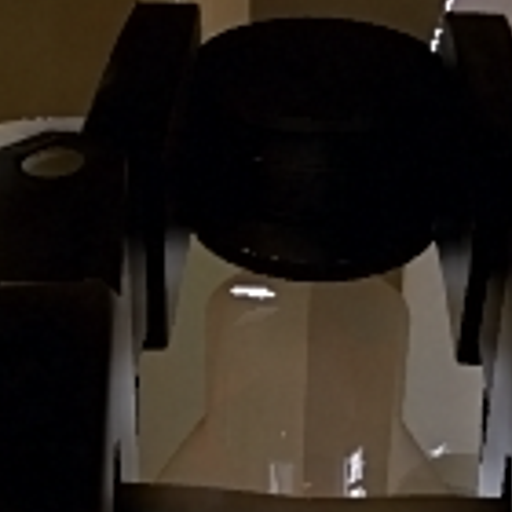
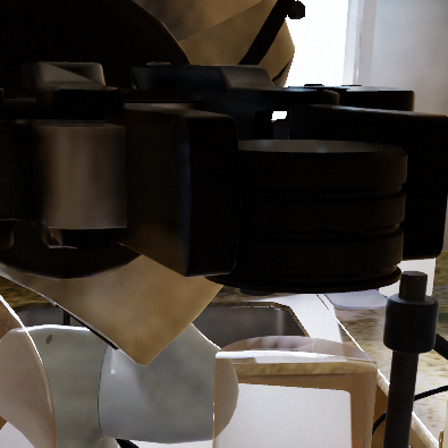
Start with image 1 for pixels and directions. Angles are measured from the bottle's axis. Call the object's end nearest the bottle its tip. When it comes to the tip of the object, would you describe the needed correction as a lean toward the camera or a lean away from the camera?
Toward
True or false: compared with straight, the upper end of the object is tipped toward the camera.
True
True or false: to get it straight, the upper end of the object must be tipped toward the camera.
False
